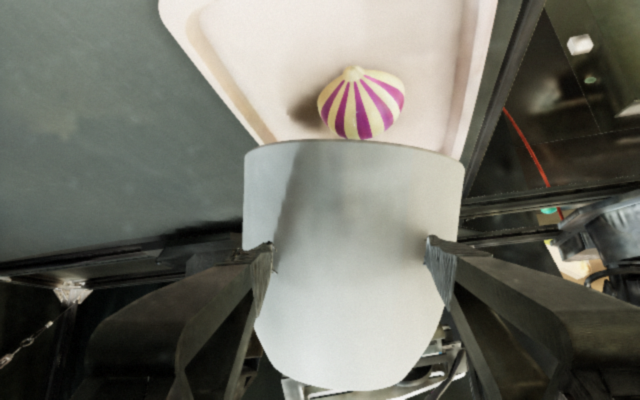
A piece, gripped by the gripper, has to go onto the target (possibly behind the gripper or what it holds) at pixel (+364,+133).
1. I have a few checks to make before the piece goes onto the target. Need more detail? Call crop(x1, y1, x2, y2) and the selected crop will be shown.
crop(190, 0, 500, 310)
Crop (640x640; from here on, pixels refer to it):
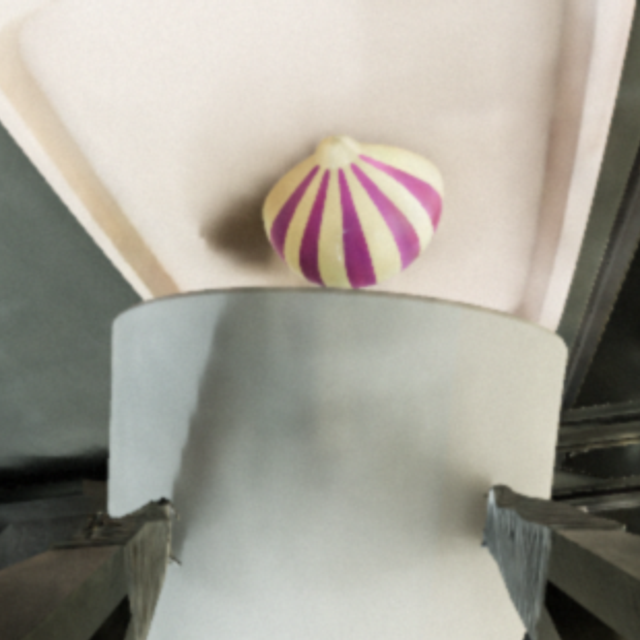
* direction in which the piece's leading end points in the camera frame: [0.08, -0.99, 0.12]
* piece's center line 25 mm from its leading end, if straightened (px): (342, 425)
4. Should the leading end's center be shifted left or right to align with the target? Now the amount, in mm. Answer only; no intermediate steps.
right, 10.4 mm
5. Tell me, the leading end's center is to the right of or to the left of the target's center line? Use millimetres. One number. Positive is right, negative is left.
-10.4
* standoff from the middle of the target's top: 23.1 mm
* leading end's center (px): (333, 345)
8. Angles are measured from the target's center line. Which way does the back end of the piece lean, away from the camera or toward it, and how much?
Away from the camera, 15 degrees.
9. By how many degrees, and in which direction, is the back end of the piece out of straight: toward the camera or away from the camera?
15°, away from the camera
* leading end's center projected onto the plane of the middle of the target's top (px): (326, 278)
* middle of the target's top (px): (360, 276)
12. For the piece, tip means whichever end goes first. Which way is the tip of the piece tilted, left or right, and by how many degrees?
Right, 10 degrees
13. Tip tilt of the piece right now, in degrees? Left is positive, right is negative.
-10°
